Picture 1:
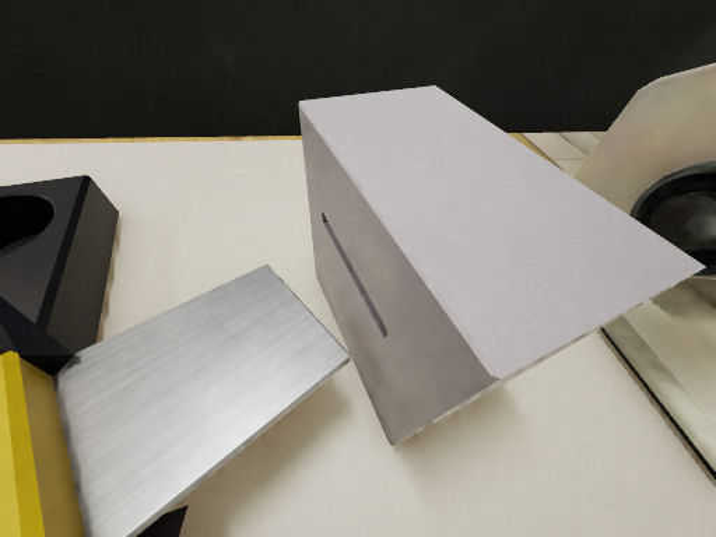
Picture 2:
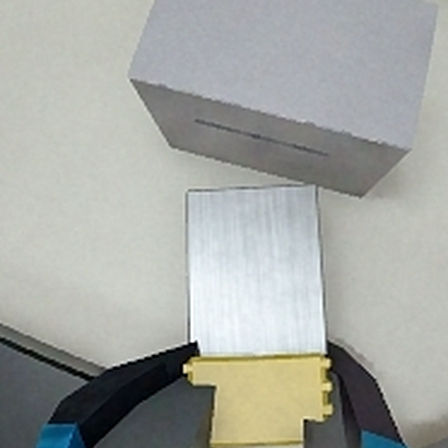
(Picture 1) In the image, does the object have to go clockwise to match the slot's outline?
Yes.
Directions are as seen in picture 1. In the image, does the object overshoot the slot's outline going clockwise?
No.
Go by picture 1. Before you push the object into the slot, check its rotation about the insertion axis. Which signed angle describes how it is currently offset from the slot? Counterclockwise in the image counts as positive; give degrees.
+3.7°
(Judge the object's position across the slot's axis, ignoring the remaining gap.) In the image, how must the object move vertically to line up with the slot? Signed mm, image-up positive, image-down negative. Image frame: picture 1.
+7.0 mm
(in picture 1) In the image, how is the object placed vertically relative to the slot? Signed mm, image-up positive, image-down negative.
-7.0 mm
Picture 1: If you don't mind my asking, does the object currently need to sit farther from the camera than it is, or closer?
closer
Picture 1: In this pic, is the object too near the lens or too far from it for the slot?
Too far
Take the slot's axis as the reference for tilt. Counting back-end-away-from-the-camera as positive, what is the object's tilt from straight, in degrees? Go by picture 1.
-14.9 degrees
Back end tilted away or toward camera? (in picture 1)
toward
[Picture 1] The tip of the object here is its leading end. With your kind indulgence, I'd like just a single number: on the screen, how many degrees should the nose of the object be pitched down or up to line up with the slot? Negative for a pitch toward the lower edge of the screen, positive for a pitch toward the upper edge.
-11.3°
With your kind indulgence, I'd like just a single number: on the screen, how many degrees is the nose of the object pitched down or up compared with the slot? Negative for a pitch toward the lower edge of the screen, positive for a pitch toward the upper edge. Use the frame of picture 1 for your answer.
+11.3°
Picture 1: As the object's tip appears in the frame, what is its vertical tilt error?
Tip tilted up
